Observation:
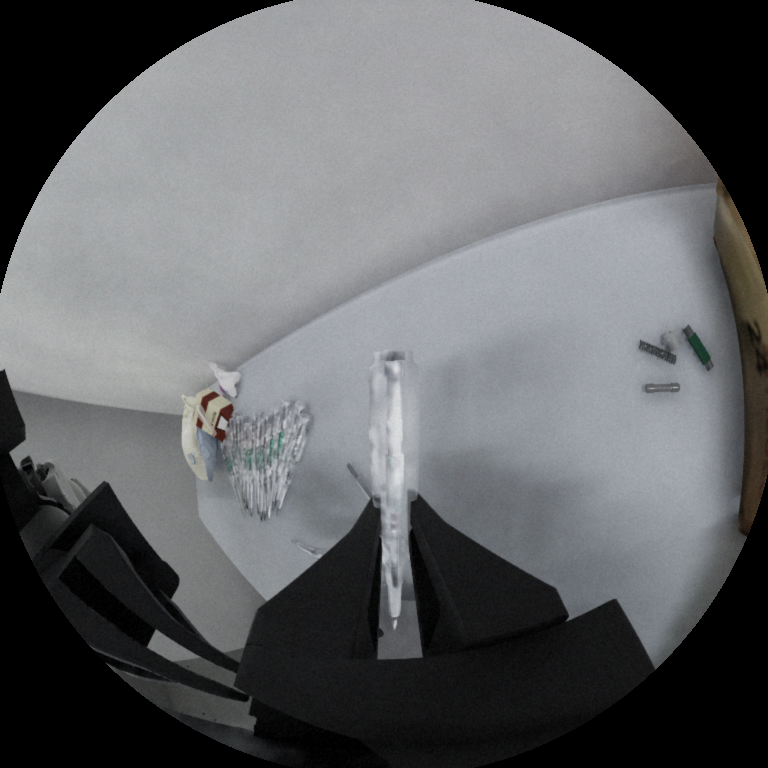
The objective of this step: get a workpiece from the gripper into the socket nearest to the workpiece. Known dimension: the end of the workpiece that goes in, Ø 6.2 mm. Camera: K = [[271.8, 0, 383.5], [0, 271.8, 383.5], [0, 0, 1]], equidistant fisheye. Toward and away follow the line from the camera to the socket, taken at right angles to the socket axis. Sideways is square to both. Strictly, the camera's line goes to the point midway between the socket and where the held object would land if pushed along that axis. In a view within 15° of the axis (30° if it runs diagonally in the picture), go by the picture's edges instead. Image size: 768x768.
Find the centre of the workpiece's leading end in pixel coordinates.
x=394, y=627

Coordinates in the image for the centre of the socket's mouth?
x=377, y=632

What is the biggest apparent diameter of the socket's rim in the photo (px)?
13 px

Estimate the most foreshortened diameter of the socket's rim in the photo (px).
9 px

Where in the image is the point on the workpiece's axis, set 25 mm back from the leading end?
x=394, y=604

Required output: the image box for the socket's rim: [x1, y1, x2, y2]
[371, 627, 383, 637]

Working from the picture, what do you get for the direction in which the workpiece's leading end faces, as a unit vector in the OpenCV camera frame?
[0.02, 0.99, 0.14]

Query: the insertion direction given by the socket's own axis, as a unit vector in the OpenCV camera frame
[-0.32, 0.94, 0.13]

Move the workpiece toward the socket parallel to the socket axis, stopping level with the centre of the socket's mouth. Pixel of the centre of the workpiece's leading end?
x=388, y=635

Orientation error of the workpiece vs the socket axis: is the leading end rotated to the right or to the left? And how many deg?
Right, 17.1°

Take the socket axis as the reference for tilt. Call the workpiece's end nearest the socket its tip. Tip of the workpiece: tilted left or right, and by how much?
Right by 17.1°

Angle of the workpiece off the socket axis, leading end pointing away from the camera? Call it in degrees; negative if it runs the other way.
10.2
